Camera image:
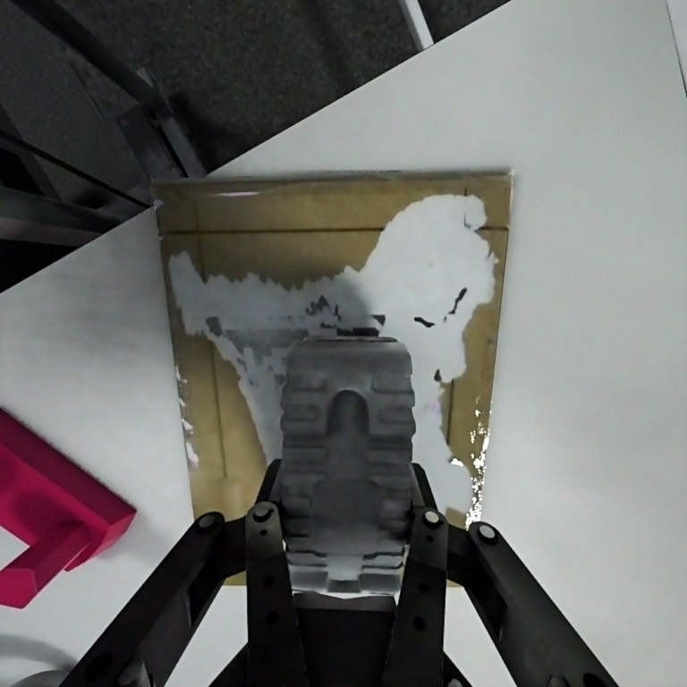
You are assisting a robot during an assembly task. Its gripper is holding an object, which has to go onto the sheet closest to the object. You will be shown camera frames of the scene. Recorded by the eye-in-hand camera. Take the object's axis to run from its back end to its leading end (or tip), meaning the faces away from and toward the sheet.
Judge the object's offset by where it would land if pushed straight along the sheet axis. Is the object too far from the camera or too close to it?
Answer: Too far from the camera, by 11.7 mm.
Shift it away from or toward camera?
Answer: Toward
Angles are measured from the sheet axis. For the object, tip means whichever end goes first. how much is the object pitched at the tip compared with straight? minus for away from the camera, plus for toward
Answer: +4°
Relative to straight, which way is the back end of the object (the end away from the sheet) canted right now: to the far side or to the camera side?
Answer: Far side
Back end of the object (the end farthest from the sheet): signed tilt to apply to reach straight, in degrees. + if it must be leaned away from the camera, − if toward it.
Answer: -4°
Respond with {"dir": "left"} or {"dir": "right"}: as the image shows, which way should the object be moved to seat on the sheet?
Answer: {"dir": "left"}
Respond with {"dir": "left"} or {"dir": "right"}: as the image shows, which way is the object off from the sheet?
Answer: {"dir": "right"}
